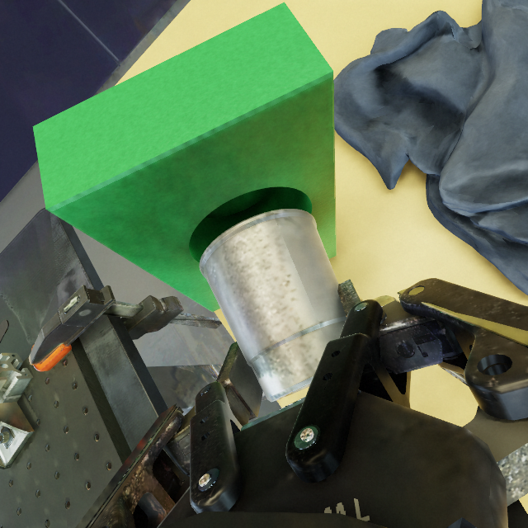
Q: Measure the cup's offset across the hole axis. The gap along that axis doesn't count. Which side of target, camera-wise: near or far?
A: Far.
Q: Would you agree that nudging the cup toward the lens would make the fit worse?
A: No
